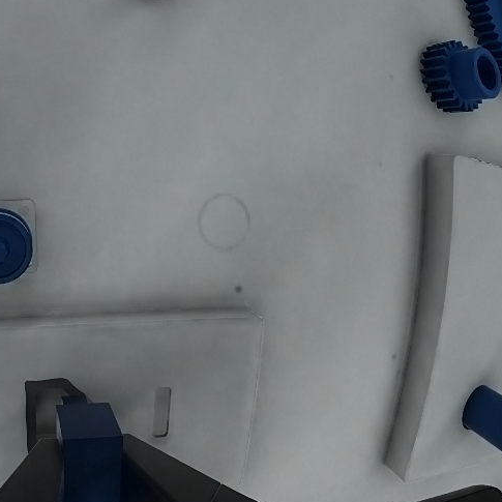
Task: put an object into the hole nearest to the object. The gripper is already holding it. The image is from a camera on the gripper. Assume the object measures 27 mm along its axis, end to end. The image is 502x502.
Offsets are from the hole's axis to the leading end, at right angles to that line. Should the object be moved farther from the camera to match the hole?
No

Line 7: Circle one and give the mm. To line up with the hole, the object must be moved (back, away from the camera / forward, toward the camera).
Forward, toward the camera, 1.9 mm

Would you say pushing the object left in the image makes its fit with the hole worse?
No

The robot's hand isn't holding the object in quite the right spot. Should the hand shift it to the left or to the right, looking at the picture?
It should shift it to the left.
